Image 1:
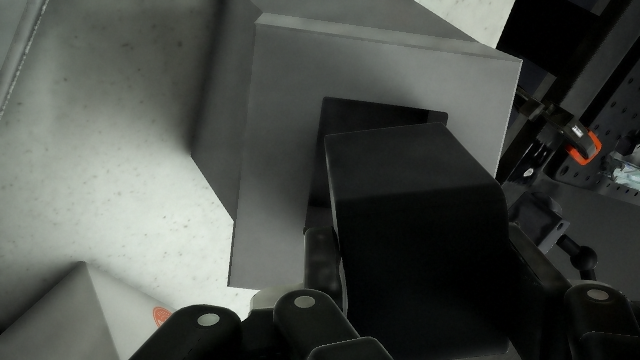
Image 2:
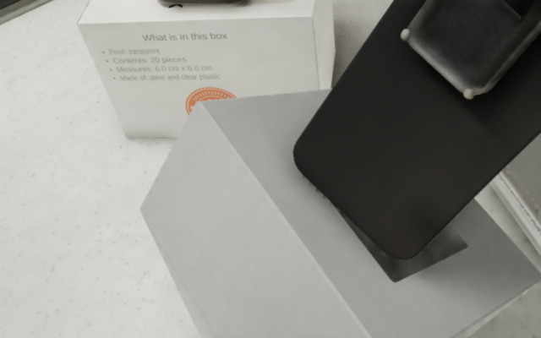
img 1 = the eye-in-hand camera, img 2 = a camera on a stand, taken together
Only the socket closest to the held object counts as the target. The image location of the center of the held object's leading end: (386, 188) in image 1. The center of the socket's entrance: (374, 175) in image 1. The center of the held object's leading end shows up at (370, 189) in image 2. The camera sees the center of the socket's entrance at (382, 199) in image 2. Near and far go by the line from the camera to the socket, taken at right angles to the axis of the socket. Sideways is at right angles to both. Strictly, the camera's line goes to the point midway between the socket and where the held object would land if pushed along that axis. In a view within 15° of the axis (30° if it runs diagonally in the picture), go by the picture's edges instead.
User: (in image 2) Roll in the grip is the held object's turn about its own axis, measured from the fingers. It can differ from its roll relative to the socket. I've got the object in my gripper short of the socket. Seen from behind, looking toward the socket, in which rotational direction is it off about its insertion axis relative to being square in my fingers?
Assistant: Counter-clockwise
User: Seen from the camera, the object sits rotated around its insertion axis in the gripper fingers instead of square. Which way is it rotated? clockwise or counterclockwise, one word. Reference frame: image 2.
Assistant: counterclockwise
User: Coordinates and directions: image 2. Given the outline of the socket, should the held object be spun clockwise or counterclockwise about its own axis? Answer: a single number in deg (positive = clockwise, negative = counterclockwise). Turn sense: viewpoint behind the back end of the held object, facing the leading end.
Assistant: 14
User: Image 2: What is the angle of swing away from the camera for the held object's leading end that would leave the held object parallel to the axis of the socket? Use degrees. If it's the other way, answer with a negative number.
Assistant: 0
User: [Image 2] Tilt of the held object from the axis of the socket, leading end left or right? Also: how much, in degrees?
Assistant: 0°
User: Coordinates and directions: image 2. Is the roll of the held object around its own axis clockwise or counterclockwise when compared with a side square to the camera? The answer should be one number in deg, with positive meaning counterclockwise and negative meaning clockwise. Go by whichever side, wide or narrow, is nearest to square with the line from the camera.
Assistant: -5
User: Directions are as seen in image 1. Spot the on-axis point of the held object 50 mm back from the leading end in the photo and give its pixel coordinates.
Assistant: (409, 247)
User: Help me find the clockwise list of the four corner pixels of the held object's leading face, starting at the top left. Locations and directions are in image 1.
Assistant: (323, 138), (439, 125), (444, 236), (335, 248)
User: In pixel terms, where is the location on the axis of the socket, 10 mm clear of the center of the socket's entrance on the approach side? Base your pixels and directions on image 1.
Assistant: (377, 184)
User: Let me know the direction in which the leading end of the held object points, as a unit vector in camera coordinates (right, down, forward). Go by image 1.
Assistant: [-0.03, -0.32, 0.95]
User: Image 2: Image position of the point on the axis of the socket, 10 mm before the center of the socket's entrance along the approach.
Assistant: (400, 179)
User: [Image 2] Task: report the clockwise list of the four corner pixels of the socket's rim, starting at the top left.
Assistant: (290, 150), (373, 134), (469, 246), (393, 283)
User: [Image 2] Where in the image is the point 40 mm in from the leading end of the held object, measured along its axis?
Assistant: (448, 97)
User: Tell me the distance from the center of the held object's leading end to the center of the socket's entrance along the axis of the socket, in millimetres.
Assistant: 2.2 mm
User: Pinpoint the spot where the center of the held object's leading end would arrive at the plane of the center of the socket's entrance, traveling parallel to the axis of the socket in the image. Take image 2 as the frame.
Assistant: (366, 193)
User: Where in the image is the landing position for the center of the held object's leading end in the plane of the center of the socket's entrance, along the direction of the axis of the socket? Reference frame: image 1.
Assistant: (385, 186)
